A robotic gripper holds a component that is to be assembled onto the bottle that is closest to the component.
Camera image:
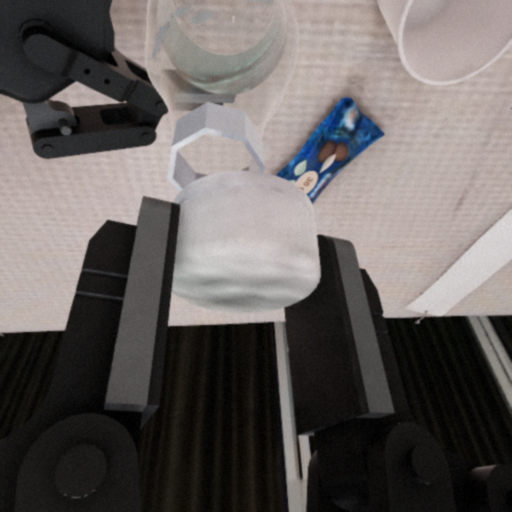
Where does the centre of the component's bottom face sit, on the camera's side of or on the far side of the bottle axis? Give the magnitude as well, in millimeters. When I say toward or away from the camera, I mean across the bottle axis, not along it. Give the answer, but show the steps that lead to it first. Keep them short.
Leading end at (242, 218), bottle at (215, 172)
Gap along the axis ≈ 21.5 mm
Pushed straight on, it lands at (241, 163)
Its miss has a component of 10.5 px towards the camera
Scale that way ≈ 3.2 px/mm
Offset = 10.5 / 3.2 = 3.3 mm
Answer: 3.3 mm to the camera's side

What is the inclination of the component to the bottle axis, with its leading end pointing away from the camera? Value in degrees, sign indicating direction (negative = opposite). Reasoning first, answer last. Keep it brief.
Leading end at (242, 218)
10 mm back along its center line: (242, 257)
If it were straight, that would be at (243, 251)
The difference has a component of 7.3 px away from the camera
At about 3.27 px/mm, that's 7.3 / 3.27 = 2.2 mm
Its tail end leans asin(2.2 / 10) = 13° that way, so its leading end points towards the camera
Answer: -13
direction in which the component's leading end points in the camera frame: [-0.01, -0.87, 0.49]
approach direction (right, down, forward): [-0.04, -0.74, 0.67]
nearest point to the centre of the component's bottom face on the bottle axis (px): (212, 228)
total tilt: 13 degrees
